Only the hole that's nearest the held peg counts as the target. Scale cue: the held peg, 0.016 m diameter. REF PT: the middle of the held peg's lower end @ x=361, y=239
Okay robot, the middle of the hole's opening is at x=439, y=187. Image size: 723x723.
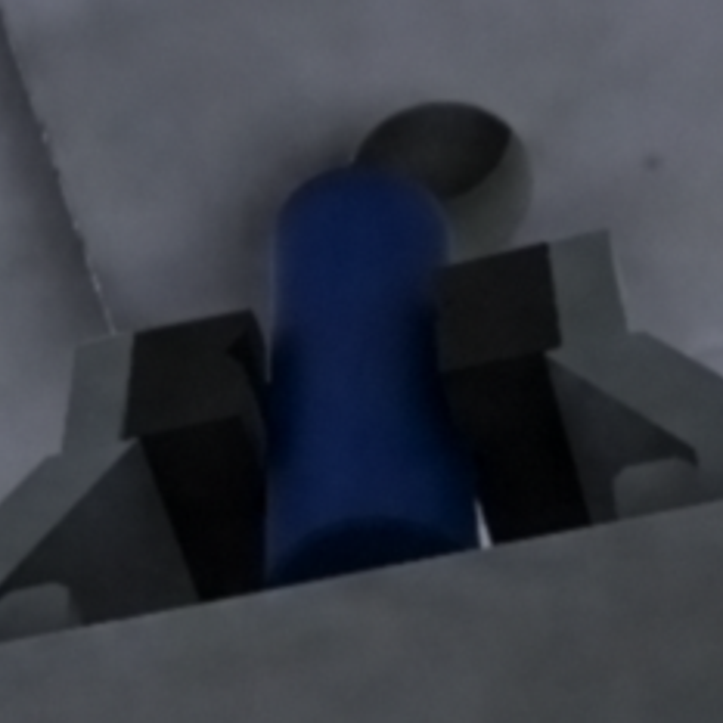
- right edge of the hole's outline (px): x=531, y=168
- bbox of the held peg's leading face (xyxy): [271, 162, 451, 313]
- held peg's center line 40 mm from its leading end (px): x=372, y=528
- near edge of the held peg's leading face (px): x=343, y=164
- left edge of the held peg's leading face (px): x=273, y=253
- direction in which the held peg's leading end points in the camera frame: [0.05, -0.48, 0.87]
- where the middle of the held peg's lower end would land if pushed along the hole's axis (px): x=356, y=214
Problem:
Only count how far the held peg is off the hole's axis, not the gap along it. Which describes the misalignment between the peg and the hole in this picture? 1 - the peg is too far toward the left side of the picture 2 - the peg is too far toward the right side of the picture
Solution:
1
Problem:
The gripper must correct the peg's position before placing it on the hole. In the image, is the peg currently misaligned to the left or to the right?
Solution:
To the left
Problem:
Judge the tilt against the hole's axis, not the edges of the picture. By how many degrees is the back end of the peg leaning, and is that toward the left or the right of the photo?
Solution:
5°, toward the left.
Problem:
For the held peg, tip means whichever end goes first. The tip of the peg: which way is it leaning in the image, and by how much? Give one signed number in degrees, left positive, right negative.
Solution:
-5°
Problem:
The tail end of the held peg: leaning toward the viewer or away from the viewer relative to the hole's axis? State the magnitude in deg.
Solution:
away, 5°
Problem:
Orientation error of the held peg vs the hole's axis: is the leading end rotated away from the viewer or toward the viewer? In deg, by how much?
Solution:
toward, 5°
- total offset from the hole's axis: 7.9 mm
